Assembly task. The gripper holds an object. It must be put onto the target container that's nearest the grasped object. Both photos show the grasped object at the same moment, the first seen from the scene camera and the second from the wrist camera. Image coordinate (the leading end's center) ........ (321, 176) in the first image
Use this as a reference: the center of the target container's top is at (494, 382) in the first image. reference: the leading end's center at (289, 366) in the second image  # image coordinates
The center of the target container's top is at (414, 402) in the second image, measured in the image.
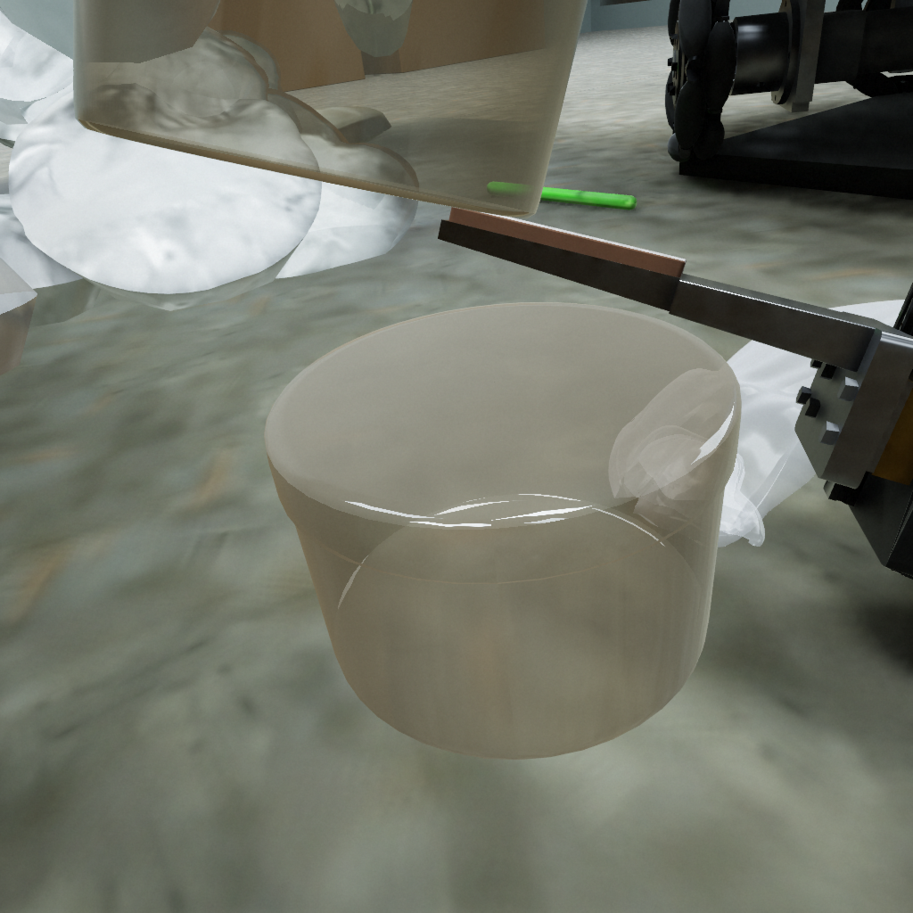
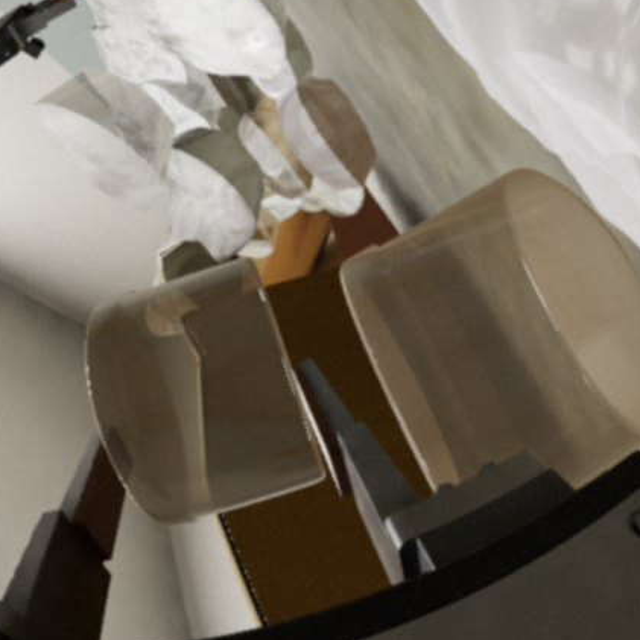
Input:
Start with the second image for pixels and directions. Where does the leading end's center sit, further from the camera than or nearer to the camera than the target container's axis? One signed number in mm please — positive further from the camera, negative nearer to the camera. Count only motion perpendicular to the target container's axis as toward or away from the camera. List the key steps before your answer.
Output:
The second image: leading end at (289, 366), target container at (414, 402)
The first image: leading end at (321, 176), target container at (494, 382)
Let g be the gap along the axis, d the offset away from the second image's camera, and s the offset downward in the second image
s ≈ -30.1 mm
In the second image it looks 36.6 mm out along the axis: 0.99 g - 0.1 d - 0.01 s = 36.6
In the first image it looks -31.6 mm across the axis (right is positive): -0.98 d + 0.21 s = -31.6
Solving: g = 39.3 mm, d = 25.8 mm
So: 25.8

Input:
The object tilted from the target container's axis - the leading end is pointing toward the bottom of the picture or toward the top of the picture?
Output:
down

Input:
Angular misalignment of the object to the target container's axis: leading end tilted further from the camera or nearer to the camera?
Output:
further

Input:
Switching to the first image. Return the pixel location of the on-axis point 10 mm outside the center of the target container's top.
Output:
(489, 336)

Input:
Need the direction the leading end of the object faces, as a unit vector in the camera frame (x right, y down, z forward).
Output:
[-0.19, 0.92, 0.34]

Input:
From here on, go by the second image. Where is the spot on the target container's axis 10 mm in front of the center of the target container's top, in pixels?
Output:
(385, 416)

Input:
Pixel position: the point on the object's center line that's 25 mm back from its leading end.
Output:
(228, 387)

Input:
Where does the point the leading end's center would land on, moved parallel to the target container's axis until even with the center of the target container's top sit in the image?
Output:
(379, 318)

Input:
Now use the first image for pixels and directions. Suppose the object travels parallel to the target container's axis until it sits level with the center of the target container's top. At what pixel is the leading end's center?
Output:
(356, 350)
